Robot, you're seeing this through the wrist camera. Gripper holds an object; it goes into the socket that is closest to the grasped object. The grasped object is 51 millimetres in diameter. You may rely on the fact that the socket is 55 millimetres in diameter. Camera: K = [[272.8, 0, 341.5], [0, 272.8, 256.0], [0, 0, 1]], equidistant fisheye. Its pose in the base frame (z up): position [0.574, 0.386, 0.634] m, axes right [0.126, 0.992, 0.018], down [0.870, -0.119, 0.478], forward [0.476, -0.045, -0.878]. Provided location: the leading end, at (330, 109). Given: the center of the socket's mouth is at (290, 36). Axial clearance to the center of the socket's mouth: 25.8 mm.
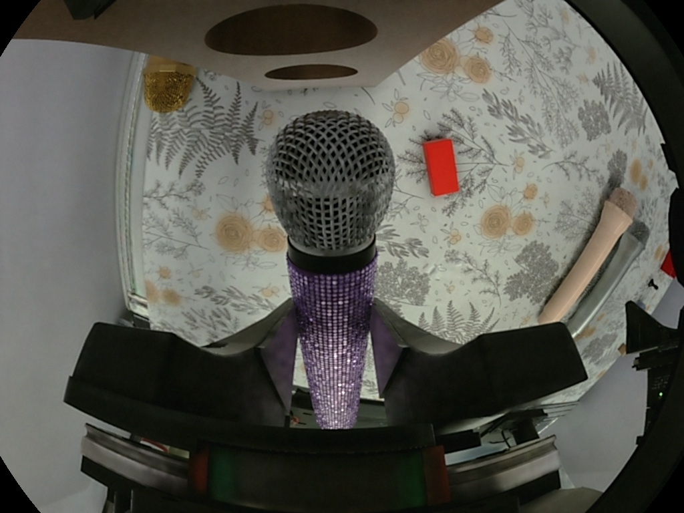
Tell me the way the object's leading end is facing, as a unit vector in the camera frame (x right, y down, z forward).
[0.00, -0.84, -0.54]
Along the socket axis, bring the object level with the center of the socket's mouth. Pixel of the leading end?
(329, 44)
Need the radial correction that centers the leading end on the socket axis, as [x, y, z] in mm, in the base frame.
[-1.4, -11.8, 13.7]
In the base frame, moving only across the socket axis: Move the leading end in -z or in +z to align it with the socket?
+z
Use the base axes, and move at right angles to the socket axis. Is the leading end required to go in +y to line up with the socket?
No
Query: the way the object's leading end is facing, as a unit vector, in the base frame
[-0.99, 0.13, 0.08]
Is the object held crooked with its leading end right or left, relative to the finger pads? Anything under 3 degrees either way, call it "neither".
neither
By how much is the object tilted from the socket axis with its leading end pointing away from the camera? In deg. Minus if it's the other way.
-4
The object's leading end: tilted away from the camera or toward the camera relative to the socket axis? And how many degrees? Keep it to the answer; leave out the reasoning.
Toward, 4 degrees
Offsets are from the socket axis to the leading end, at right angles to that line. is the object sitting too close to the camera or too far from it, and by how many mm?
too far from the camera, 13 mm
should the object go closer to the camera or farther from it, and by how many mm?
closer to the camera, 13 mm
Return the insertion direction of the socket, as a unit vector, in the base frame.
[-0.99, 0.12, 0.00]
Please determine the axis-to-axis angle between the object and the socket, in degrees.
4 degrees
